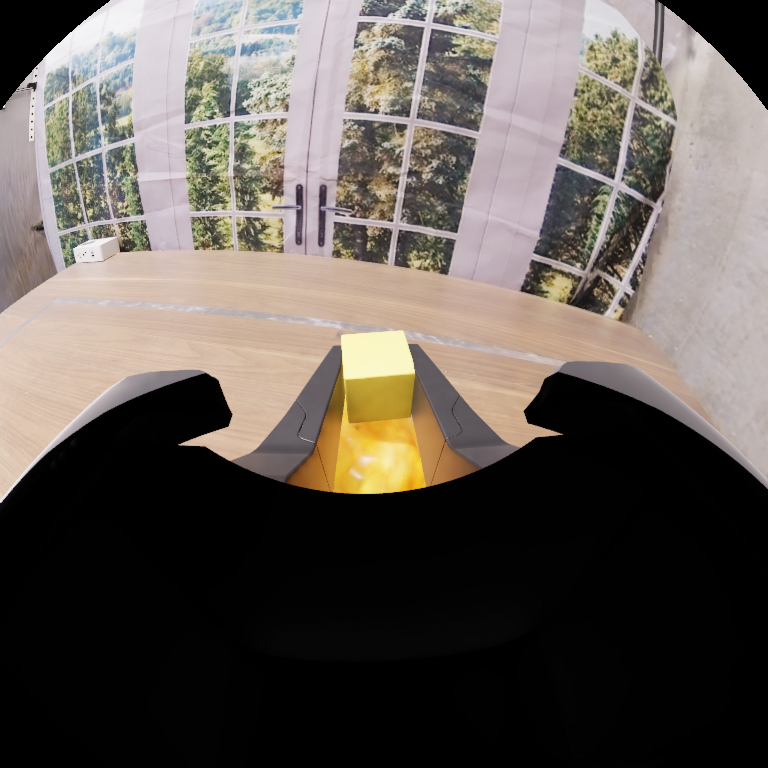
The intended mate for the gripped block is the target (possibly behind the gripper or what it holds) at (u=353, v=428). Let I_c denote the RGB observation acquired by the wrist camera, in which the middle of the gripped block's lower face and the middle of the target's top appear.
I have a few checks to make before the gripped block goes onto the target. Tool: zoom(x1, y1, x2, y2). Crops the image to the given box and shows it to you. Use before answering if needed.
zoom(280, 280, 450, 450)
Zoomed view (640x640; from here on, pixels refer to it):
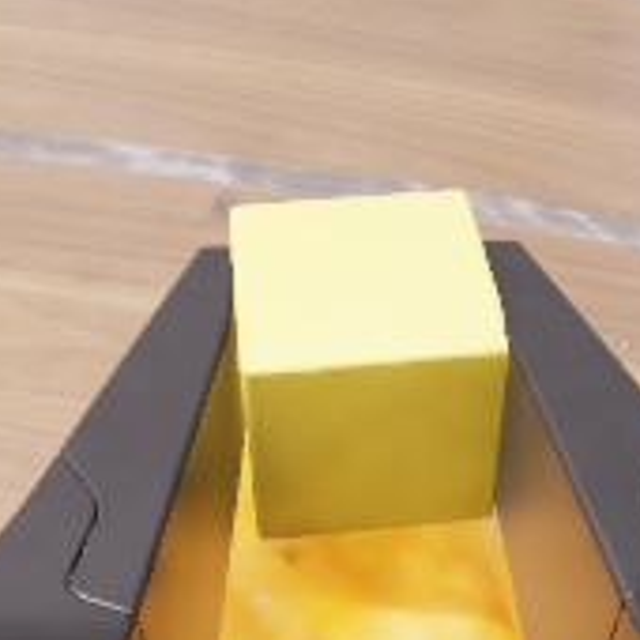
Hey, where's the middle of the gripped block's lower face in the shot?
(362, 444)
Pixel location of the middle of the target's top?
(275, 558)
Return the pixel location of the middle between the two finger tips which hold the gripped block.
(342, 279)
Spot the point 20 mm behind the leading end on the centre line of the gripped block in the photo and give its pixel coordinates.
(362, 306)
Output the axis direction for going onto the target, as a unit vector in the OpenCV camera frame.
[-0.12, 0.76, 0.64]
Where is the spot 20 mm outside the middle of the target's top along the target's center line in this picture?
(287, 423)
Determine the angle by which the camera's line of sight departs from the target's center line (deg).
42 degrees
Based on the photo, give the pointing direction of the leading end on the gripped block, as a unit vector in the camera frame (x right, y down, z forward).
[-0.02, 0.70, 0.71]
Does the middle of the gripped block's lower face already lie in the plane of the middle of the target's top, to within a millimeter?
No
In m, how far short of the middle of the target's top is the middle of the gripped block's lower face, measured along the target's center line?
0.0106 m
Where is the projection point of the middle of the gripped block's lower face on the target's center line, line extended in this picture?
(281, 490)
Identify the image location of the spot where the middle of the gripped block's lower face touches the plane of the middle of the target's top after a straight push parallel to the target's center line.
(353, 512)
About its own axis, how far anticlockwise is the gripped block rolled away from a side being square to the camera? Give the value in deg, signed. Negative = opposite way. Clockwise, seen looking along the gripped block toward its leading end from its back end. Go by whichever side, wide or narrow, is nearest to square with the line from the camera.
7
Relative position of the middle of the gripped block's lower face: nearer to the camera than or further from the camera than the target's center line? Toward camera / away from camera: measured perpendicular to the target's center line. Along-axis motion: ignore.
Further
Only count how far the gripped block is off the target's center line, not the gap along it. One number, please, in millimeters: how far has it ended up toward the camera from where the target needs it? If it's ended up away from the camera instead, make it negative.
-8.6 mm
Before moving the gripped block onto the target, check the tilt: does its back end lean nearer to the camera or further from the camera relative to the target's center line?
Nearer
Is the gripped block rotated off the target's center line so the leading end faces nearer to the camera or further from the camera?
Further
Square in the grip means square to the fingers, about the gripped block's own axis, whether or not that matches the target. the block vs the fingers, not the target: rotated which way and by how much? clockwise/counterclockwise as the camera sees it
counterclockwise, 5°
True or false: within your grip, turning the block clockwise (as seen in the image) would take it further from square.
False
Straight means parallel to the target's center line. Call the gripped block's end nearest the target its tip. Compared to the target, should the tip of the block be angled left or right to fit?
Left.
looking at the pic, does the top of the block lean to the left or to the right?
left
